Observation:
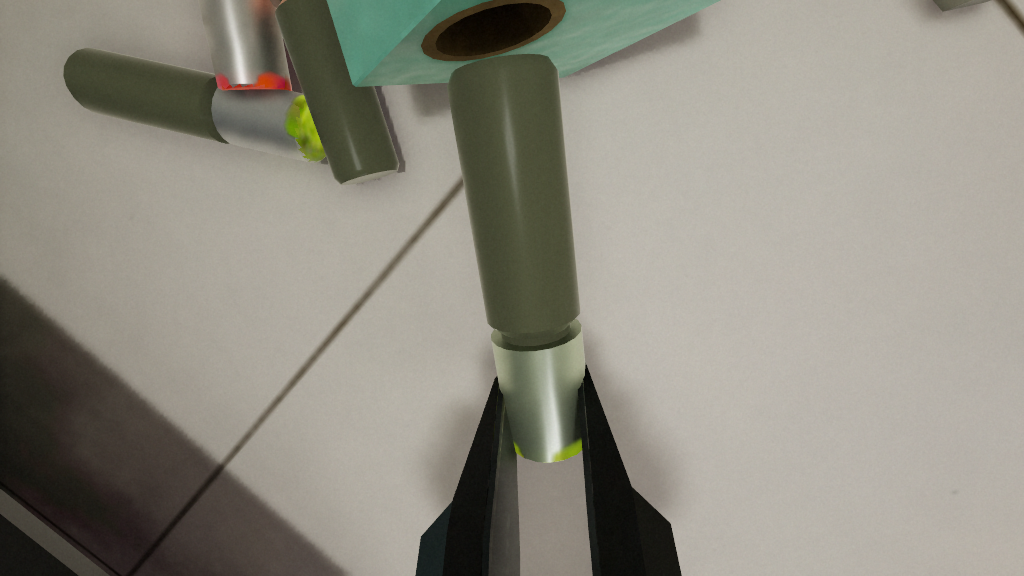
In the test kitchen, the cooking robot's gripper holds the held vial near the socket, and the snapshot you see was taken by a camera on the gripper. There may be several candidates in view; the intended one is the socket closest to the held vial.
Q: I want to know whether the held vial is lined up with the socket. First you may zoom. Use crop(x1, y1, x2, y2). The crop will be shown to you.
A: crop(210, 0, 740, 530)
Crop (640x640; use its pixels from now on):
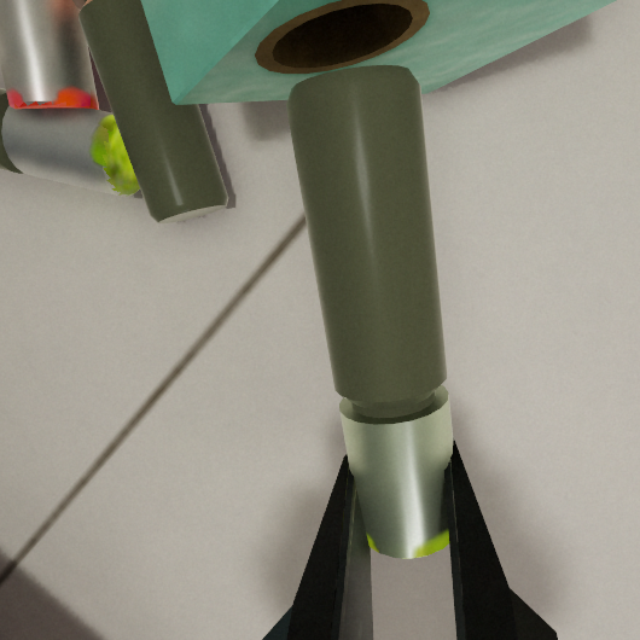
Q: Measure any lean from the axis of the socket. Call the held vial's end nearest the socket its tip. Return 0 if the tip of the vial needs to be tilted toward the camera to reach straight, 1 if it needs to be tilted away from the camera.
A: 1
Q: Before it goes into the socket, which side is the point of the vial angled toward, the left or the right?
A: It's angled toward the right.
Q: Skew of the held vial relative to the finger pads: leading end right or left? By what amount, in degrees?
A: 4.0° right
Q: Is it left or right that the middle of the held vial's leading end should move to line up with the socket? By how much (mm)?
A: 0.1 mm right
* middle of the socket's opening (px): (342, 39)
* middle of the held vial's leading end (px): (351, 82)
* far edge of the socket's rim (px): (347, 61)
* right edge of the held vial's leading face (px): (417, 71)
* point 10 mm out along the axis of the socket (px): (358, 113)
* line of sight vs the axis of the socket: 72.2°
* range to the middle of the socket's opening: 8.4 cm
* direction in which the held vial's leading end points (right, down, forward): [-0.14, -0.94, -0.30]
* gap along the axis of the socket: 5.8 mm
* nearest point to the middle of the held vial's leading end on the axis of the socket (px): (351, 82)
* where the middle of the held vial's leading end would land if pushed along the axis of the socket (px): (341, 39)
